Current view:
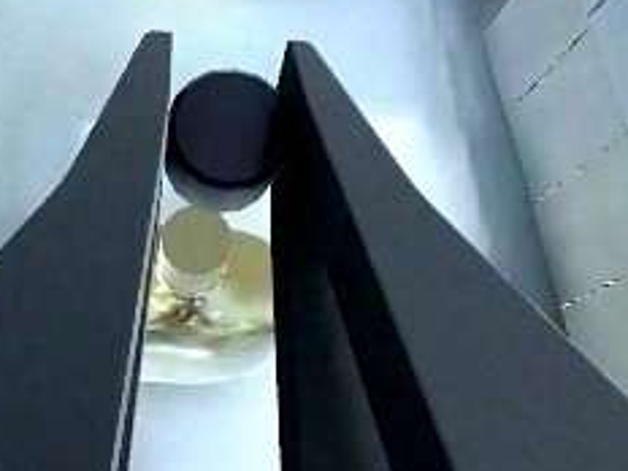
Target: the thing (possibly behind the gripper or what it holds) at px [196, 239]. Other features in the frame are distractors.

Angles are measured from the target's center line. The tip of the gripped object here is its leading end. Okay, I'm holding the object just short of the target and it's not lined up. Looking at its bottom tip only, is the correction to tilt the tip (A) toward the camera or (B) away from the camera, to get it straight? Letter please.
A
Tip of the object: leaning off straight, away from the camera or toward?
Away
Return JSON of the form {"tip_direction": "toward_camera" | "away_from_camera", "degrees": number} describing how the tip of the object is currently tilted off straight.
{"tip_direction": "away_from_camera", "degrees": 8}
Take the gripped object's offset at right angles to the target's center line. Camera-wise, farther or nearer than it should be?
Farther
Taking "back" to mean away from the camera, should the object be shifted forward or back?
forward
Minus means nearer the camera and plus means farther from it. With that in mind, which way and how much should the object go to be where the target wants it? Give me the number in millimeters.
-1.8 mm
